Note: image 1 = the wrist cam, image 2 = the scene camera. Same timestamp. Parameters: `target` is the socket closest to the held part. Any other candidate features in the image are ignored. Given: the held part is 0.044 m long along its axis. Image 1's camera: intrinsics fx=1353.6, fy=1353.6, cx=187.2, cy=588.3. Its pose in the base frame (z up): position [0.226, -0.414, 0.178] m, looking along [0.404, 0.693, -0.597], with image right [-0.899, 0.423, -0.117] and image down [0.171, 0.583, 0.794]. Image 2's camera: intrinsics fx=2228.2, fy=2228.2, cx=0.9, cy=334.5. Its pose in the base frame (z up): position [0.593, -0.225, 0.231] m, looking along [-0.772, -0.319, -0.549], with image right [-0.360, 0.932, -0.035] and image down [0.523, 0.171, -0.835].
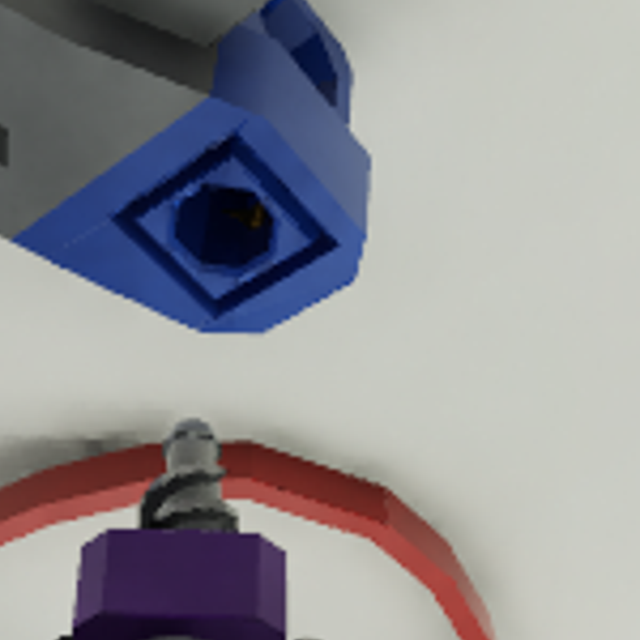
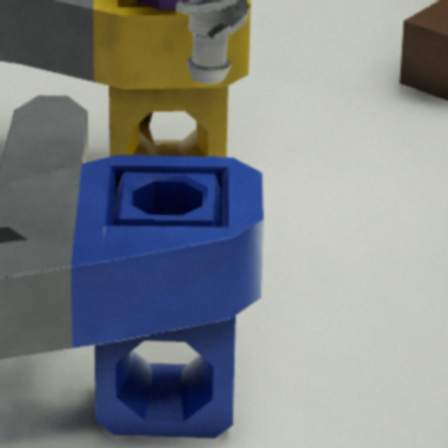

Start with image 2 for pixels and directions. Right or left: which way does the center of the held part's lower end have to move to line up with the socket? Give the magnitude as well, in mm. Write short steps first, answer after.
Leading end at (207, 78), socket at (167, 194)
Gap along the axis ≈ 25.2 mm
Pushed straight in, it lands at (205, 215)
Its miss has a component of 38.2 px right
Scale that way ≈ 6.01 px/mm
Offset = 38.2 / 6.01 = 6.4 mm
Answer: Left, 6.4 mm

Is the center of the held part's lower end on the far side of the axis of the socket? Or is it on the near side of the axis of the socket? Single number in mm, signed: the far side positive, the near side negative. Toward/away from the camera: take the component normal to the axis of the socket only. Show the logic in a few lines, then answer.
Image 2: leading end at (207, 78), socket at (167, 194)
Image 1: leading end at (192, 433), socket at (222, 231)
Let g be the gap along the axis, d the offset away from image 2's camera, and s the offset to the right in image 2
s ≈ 6.4 mm
In image 2 it looks 18.5 mm out along the axis: 0.87 g + 0.5 d = 18.5
In image 1 it looks 23.0 mm out along the axis: 0.62 g - 0.58 d + 0.52 s = 23.0
Solving: g = 25.2 mm, d = -6.9 mm
Answer: -6.9

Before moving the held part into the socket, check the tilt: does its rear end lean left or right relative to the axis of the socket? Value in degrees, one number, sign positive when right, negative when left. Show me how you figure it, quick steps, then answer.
Leading end at (207, 78)
10 mm back along its center line: (211, 19)
If it were straight, that would be at (208, 21)
The difference has a component of 2.9 px right
At about 6.4 px/mm, that's 2.9 / 6.4 = 0.5 mm
Its rear end leans asin(0.5 / 10) = 3° that way, so its leading end points left
Answer: 3
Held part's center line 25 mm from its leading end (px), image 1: (183, 604)
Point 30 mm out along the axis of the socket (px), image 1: (194, 406)
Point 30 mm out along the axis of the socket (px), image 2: (168, 32)
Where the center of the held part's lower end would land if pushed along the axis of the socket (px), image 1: (215, 289)

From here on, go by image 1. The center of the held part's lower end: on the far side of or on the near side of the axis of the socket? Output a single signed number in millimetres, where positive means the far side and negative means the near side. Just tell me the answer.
9.3

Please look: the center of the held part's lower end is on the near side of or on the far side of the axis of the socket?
Far side
